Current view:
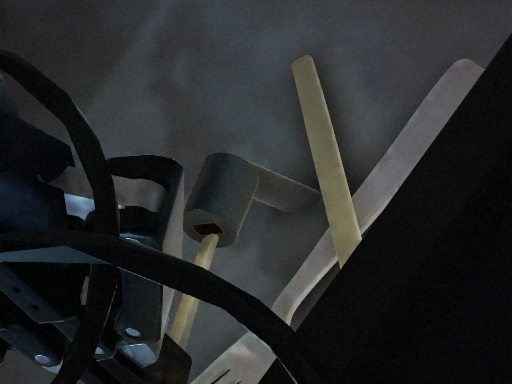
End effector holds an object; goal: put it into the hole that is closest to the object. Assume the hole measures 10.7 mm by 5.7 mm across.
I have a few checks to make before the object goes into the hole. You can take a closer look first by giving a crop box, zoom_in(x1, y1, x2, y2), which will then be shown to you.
zoom_in(150, 190, 250, 290)
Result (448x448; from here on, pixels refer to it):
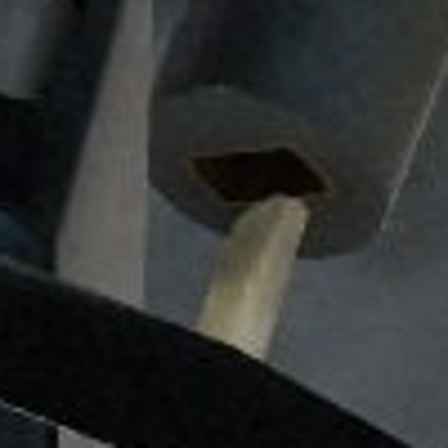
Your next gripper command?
Swing the object's tail end 3° left and 3° to the far side, pivoting on its leading end. Turn it 18° clockwise, as seen from its tail end. Shift the object 2.1 mm left and 2.2 mm to the far side. Then slide it straight in.
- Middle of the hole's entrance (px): (258, 175)
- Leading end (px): (274, 208)
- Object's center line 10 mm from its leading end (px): (240, 309)
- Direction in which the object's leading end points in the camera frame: [0.25, -0.76, 0.61]
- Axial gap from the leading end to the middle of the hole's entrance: 3.6 mm
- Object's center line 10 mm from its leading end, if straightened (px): (232, 310)
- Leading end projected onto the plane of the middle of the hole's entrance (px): (289, 171)
